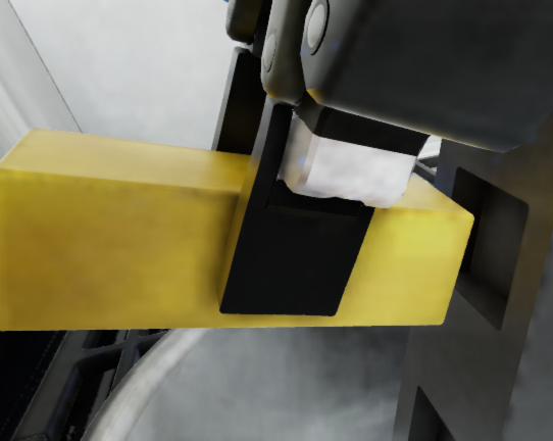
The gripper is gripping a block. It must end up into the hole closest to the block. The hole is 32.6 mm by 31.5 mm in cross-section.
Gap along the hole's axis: 12.6 mm
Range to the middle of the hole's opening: 13.0 cm
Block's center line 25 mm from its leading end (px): (332, 240)
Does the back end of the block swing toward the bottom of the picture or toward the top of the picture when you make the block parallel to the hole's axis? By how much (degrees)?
4° down
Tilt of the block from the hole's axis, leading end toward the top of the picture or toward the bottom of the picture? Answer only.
Down
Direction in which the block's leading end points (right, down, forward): [0.90, 0.08, 0.44]
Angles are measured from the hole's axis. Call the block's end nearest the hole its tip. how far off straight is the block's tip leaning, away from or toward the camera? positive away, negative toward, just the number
+3°
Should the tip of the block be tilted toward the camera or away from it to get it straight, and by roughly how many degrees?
Toward the camera, 3°
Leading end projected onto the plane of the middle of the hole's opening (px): (476, 245)
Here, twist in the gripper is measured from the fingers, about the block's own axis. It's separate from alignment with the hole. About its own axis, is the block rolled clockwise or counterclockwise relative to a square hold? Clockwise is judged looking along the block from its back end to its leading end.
Counterclockwise
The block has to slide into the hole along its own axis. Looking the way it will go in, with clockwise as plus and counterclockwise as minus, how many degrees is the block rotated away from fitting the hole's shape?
+2°
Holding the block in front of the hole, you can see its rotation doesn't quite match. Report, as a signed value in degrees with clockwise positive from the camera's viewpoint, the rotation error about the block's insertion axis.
+2 degrees
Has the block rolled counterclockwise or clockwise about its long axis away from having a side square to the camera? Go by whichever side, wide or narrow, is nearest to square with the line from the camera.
Clockwise
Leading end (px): (431, 246)
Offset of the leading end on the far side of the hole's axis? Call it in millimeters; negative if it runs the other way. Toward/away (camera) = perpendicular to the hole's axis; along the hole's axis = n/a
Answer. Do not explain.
0.2
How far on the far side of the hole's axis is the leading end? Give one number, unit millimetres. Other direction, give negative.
0.2
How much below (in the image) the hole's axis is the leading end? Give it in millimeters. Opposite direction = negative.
0.5
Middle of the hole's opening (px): (477, 243)
